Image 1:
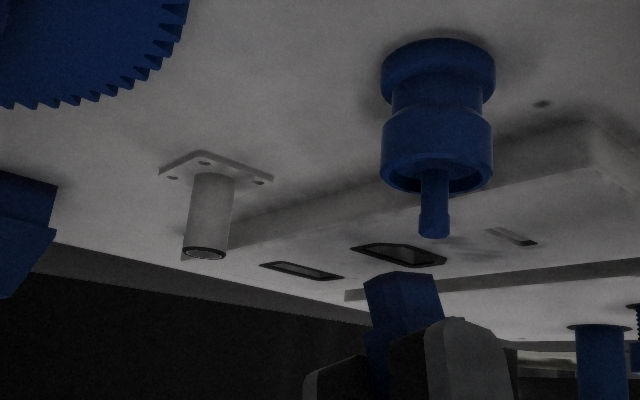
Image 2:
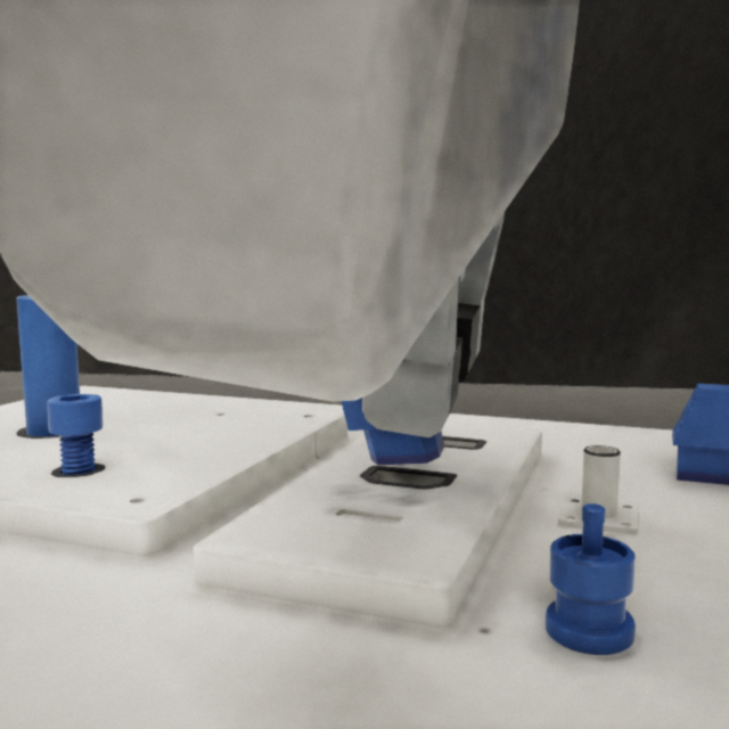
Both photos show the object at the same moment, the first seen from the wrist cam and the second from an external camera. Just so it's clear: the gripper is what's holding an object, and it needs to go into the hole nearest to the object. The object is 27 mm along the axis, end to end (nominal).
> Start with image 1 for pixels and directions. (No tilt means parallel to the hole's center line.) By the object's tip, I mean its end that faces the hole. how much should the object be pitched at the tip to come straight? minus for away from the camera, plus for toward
+4°
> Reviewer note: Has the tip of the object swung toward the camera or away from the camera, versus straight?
The tip has swung 4° away from the camera.
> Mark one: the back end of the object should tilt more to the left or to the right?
left
